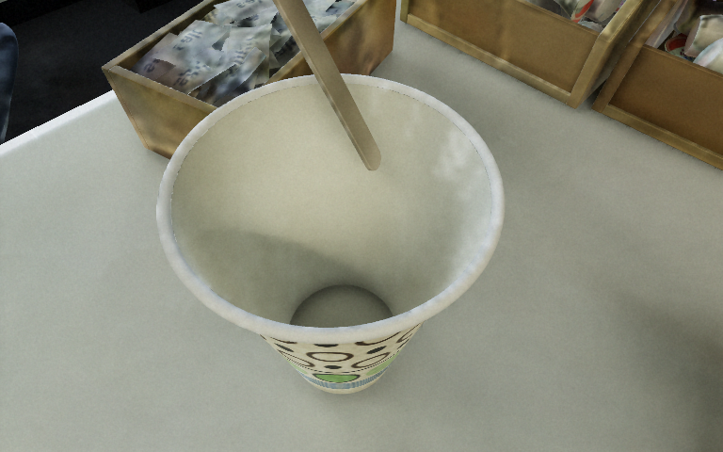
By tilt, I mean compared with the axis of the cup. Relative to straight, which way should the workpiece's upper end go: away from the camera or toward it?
Its upper end should go toward the camera.

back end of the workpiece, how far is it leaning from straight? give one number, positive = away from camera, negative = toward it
+9°

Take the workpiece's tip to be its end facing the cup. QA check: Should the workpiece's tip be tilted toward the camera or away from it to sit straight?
The tip should be tilted 9° away from the camera.

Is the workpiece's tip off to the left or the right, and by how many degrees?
The right, 25°

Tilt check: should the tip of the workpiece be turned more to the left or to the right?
left

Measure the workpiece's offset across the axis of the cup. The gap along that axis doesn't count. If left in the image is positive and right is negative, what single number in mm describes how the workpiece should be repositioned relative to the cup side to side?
+11 mm

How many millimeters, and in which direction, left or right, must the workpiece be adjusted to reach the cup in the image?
11 mm, left
